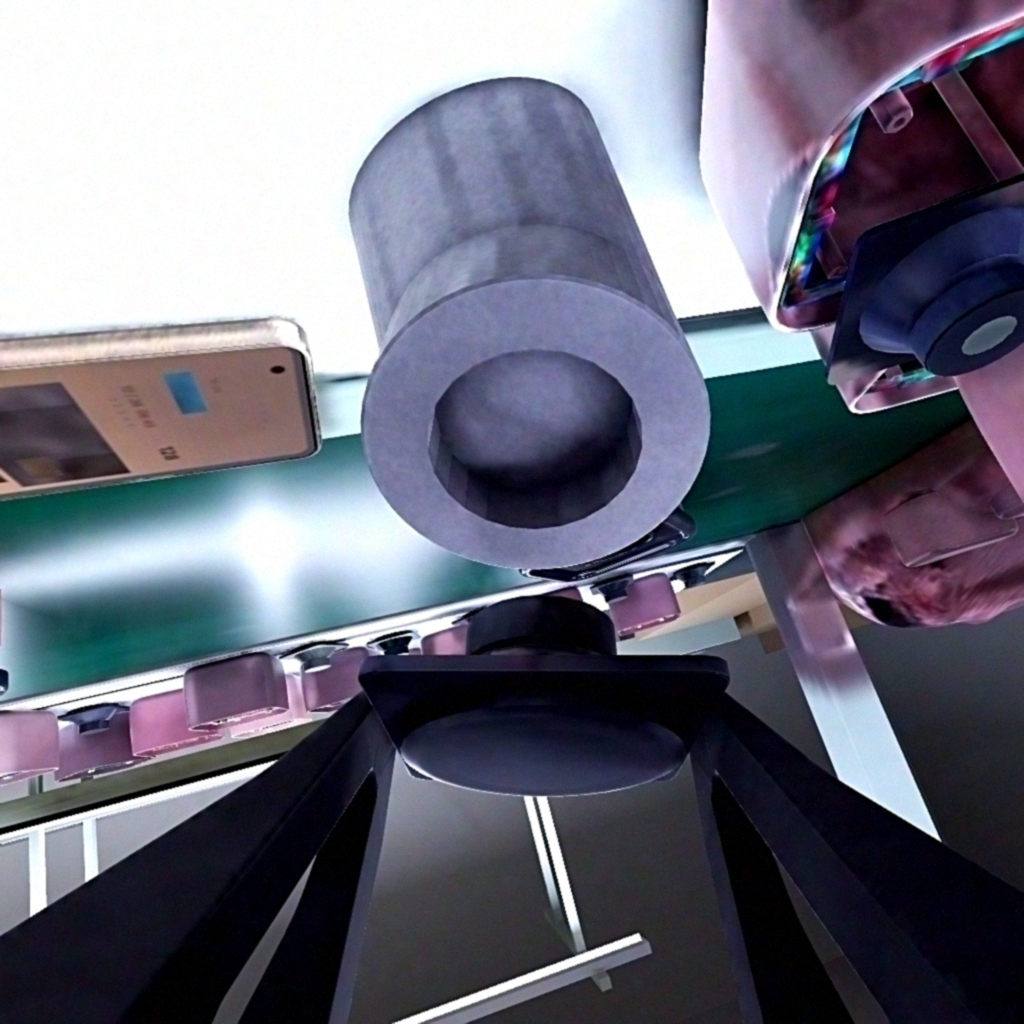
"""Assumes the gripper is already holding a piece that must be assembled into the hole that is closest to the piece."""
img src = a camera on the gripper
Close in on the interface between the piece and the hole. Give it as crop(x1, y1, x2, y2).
crop(280, 220, 860, 800)
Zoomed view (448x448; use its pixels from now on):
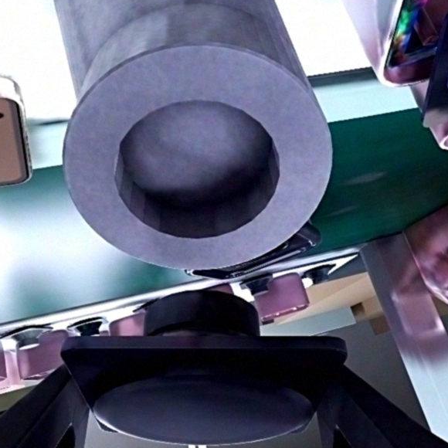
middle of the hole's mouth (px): (196,176)
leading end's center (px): (201,317)
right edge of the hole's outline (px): (280,173)
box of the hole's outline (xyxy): [113, 99, 279, 238]
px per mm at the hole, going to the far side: 3.1
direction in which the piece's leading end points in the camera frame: [0.02, -0.79, 0.62]
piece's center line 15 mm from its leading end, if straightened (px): (202,370)
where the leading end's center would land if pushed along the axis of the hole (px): (198,236)
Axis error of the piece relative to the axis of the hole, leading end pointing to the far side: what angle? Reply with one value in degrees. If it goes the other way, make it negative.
-12
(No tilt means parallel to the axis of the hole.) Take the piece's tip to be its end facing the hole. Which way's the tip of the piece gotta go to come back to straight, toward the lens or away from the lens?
Away
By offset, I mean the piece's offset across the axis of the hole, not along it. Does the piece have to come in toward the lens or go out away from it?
in
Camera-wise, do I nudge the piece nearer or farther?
nearer
